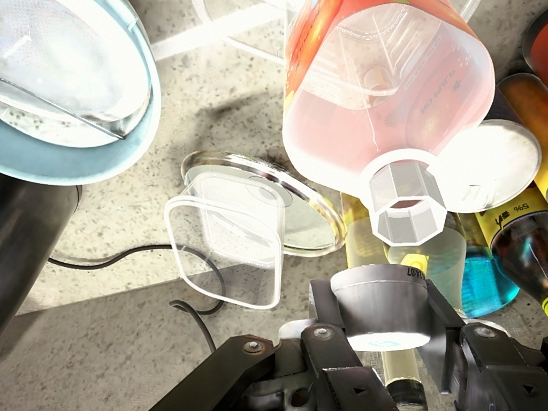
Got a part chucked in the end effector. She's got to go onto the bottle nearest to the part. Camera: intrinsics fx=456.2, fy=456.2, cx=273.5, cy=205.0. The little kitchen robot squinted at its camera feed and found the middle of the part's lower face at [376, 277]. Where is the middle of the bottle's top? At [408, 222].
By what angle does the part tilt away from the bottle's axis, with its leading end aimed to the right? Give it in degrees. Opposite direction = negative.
5
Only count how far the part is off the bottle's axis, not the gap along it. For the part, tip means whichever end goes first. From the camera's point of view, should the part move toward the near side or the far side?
Toward the near side.
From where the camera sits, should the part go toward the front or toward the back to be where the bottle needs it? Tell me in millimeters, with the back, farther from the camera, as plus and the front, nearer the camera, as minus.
-9.5 mm
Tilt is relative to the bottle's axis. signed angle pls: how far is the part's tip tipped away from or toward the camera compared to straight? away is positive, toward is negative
-21°
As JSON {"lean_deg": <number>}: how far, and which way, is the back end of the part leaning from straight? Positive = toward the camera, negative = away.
{"lean_deg": -21}
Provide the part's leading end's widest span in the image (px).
94
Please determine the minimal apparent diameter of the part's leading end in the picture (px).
26
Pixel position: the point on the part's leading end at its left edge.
[331, 282]
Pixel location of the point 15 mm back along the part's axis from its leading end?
[381, 322]
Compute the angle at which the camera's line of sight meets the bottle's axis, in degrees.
47
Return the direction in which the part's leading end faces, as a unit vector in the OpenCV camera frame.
[-0.01, -0.90, 0.43]
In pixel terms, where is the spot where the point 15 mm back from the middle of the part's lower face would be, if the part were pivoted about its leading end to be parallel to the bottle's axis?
[383, 315]
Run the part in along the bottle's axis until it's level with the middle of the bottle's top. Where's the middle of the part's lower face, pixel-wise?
[371, 248]
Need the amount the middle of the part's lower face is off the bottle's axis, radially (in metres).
0.0172
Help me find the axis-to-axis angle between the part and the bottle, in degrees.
22
